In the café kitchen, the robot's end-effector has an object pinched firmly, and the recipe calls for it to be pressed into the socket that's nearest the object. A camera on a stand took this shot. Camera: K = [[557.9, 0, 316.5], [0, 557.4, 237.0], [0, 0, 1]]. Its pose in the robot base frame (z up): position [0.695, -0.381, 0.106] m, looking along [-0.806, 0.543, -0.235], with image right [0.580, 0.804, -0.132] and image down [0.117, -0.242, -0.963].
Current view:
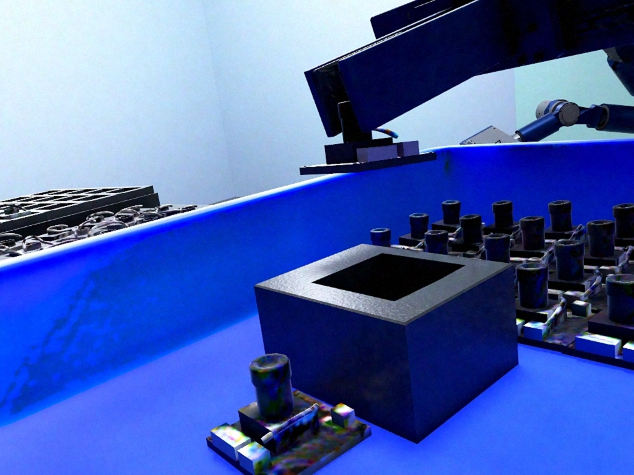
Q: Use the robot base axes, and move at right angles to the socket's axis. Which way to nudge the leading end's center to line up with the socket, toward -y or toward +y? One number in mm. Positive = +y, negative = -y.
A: -11.3
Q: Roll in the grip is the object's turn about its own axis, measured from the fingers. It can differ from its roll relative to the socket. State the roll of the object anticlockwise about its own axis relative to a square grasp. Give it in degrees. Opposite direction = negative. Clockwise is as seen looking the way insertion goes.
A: -3
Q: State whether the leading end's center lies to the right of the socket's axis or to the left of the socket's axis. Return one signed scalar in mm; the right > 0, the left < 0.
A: -3.7
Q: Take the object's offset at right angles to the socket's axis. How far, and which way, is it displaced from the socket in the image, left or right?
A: 3.7 mm left
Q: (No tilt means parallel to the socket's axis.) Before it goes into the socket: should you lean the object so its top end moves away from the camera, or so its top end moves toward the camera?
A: toward
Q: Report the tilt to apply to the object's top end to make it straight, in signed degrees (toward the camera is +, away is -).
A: +4°
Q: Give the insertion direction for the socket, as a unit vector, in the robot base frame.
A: [0.00, 0.00, -1.00]
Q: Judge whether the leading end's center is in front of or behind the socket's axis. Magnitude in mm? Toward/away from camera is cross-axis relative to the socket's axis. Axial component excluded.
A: Behind, 21.7 mm
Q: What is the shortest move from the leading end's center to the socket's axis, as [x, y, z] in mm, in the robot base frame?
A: [18.9, -11.3, 0.0]
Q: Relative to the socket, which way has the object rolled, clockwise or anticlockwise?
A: Clockwise
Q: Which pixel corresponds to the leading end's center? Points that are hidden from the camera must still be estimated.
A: [366, 167]
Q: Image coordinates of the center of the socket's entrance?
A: [388, 274]
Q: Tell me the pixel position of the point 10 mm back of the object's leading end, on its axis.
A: [363, 141]
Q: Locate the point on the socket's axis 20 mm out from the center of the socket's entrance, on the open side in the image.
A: [382, 221]
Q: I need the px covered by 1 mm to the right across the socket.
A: 2.8
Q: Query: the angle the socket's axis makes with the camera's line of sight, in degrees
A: 72°
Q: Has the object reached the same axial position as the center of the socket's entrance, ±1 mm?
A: No
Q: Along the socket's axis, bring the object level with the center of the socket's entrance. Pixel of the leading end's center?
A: [376, 258]
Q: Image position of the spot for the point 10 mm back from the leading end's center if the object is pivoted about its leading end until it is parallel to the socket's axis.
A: [363, 141]
